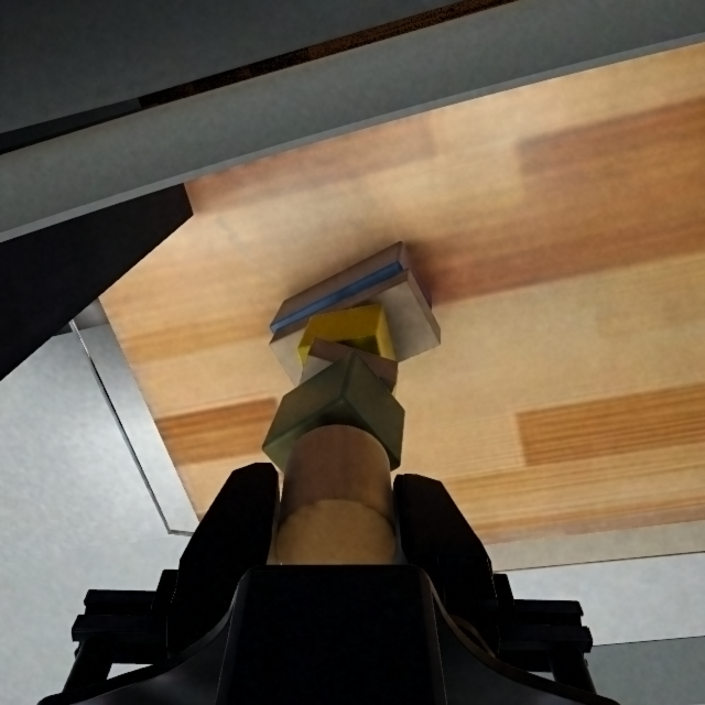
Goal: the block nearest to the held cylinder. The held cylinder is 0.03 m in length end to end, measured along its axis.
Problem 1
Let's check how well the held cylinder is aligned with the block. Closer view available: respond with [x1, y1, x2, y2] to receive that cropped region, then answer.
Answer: [200, 290, 510, 600]
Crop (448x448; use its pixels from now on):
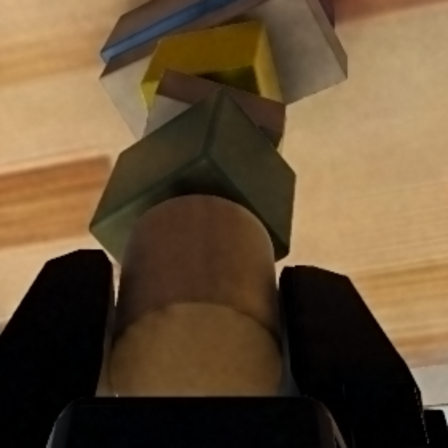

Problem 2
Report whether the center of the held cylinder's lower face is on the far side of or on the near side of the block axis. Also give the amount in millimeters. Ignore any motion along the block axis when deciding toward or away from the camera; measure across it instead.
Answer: near side, 2.7 mm

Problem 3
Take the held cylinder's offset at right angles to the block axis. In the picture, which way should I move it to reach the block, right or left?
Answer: left

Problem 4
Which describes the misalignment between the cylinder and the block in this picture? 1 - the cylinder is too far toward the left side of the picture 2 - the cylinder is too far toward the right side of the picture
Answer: 2

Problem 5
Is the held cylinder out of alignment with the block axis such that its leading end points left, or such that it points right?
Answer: left

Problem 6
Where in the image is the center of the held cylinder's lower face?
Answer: (198, 256)

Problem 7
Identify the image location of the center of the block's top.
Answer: (187, 243)

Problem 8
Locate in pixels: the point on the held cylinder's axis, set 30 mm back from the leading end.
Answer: (196, 368)

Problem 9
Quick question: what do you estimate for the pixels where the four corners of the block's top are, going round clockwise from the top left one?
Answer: (83, 230), (205, 154), (292, 256), (171, 324)

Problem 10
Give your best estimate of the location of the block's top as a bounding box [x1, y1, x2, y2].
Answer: [83, 154, 292, 324]

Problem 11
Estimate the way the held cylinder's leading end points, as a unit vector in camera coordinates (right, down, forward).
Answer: [-0.01, -0.45, 0.89]

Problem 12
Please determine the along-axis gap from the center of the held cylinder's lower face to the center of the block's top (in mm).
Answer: 7.0 mm

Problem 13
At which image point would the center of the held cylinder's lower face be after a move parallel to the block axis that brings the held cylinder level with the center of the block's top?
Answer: (203, 235)

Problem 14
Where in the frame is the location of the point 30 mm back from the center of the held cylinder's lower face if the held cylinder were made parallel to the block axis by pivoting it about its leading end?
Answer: (173, 366)
